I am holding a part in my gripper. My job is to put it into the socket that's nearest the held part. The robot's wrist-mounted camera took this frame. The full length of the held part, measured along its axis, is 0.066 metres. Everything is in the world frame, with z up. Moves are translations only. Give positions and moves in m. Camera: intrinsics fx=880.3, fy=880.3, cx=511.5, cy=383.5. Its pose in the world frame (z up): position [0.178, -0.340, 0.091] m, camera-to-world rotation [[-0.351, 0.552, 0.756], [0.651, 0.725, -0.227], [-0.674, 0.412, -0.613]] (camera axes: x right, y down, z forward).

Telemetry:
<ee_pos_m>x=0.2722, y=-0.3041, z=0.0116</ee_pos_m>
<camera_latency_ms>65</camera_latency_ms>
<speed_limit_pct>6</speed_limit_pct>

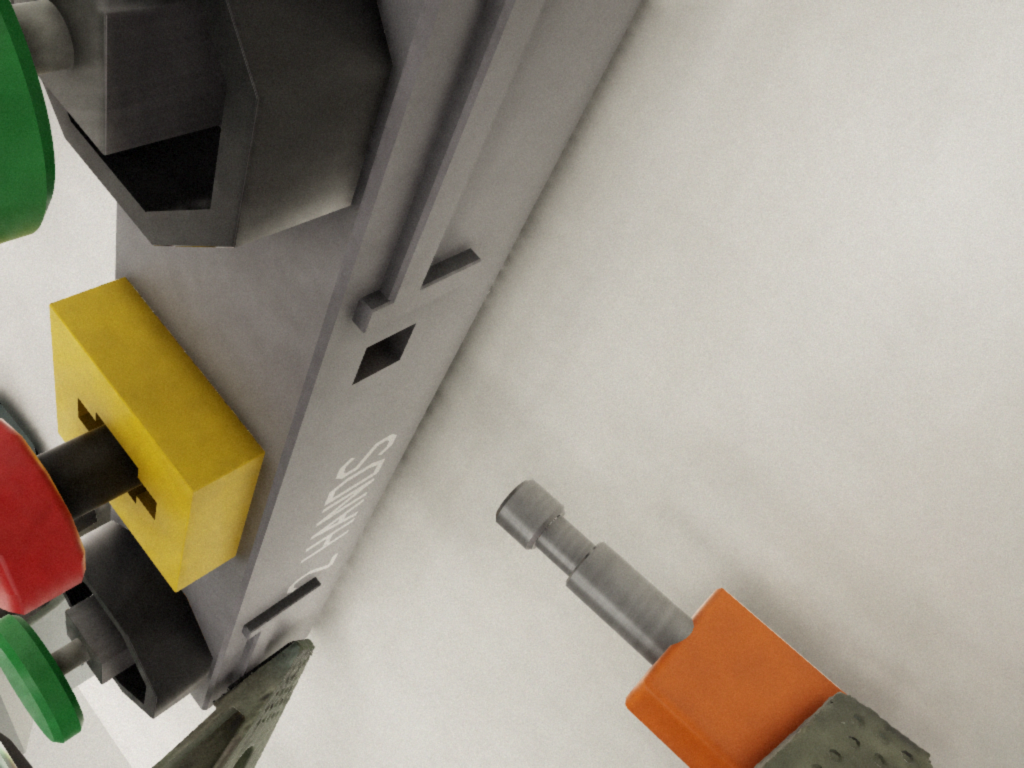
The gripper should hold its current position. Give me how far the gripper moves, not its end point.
x=0.0000, y=0.0000, z=0.0000
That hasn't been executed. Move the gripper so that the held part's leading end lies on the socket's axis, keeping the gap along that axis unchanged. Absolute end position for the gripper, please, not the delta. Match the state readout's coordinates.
x=0.2726, y=-0.3041, z=0.0116
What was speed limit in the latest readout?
6%
